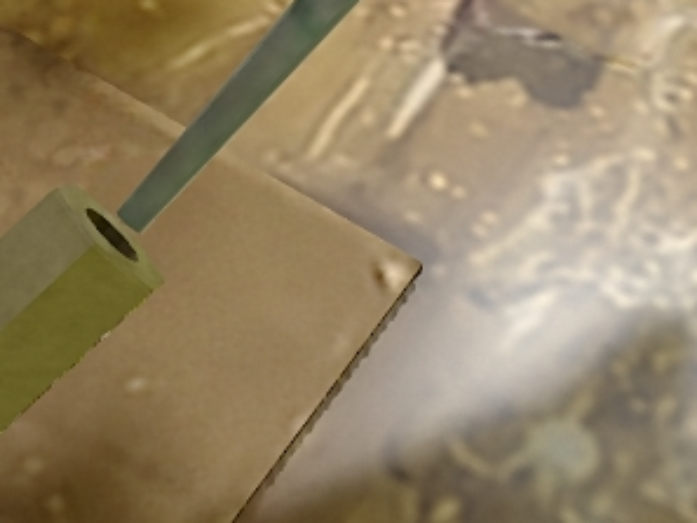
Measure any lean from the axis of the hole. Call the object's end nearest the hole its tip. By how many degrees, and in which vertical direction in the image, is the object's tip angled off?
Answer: 5.8° down
